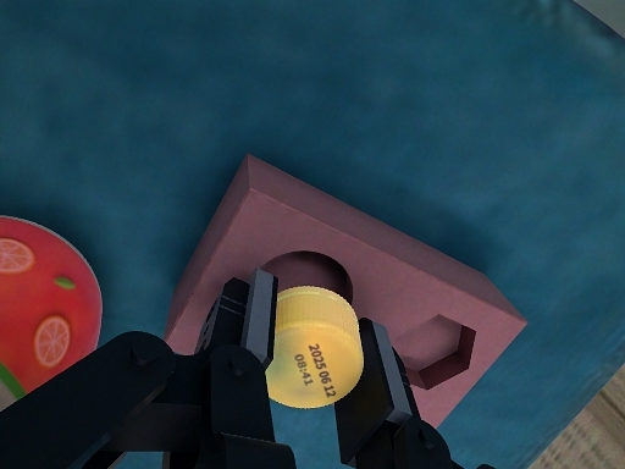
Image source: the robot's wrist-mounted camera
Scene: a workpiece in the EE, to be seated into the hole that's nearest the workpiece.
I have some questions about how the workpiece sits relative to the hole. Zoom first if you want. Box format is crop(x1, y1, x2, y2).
crop(200, 240, 400, 440)
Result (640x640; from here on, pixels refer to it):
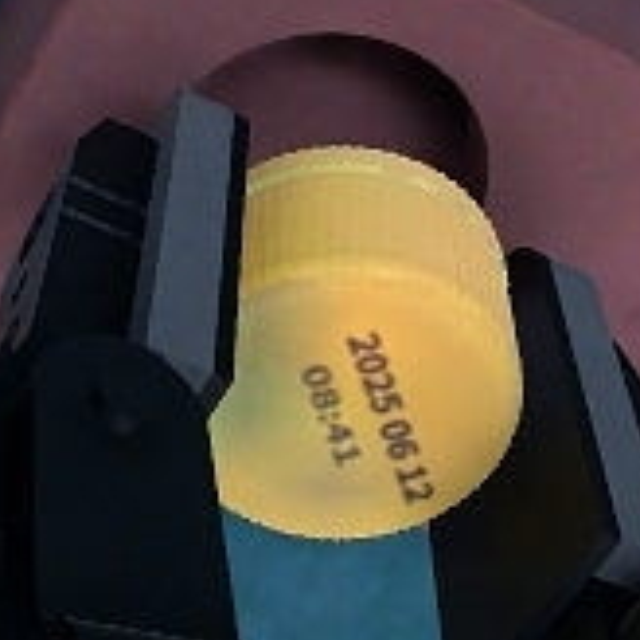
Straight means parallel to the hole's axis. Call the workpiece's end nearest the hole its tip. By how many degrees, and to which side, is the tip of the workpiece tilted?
5.9° to the right
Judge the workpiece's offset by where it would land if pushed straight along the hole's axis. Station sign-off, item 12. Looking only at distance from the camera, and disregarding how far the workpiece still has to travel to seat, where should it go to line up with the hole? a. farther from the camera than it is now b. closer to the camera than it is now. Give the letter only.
b
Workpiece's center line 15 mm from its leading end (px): [343, 400]
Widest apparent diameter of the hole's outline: 349 px
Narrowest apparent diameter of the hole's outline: 290 px
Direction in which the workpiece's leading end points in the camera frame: [-0.04, -0.45, 0.89]
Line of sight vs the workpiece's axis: 38.2°
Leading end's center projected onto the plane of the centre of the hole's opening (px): [321, 206]
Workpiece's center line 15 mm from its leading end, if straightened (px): [362, 397]
